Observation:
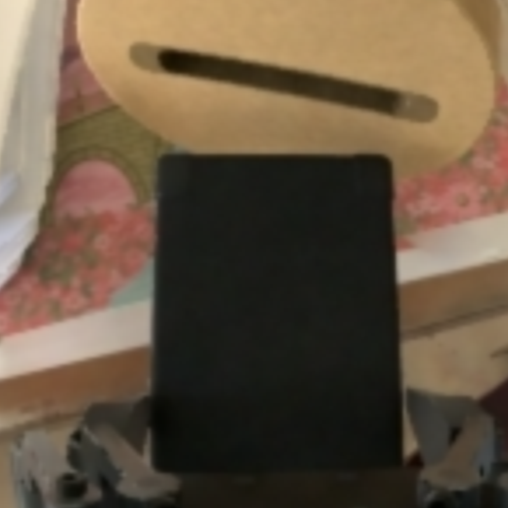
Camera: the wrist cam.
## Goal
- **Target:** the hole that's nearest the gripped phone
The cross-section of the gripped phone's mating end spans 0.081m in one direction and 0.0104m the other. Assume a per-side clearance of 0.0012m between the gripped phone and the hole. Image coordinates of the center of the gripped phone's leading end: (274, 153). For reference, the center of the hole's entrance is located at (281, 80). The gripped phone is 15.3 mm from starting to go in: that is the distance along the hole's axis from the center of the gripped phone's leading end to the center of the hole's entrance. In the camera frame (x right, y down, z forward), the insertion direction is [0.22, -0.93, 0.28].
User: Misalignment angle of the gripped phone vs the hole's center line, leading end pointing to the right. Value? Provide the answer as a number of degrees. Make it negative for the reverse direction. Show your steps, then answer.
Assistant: Leading end at (274, 153)
50 mm back along its center line: (276, 295)
If it were straight, that would be at (241, 288)
The difference has a component of 35.8 px to the right
At about 3.14 px/mm, that's 35.8 / 3.14 = 11.4 mm
Its tail end leans asin(11.4 / 50) = 13° that way, so its leading end points to the left
So: -13
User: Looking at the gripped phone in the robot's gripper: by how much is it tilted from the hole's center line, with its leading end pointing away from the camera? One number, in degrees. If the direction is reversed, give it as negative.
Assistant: -3
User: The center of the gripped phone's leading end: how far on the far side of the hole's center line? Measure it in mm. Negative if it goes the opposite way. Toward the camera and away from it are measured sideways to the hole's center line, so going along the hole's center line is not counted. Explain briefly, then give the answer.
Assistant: Leading end at (274, 153), hole at (281, 80)
Gap along the axis ≈ 15.3 mm
Pushed straight in, it lands at (283, 117)
Its miss has a component of 35.7 px further from the camera
Scale that way ≈ 1.63 px/mm
Offset = 35.7 / 1.63 = 21.9 mm
So: 21.9
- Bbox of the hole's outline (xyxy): [156, 47, 411, 117]
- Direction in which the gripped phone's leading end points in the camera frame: [-0.01, -0.98, 0.22]
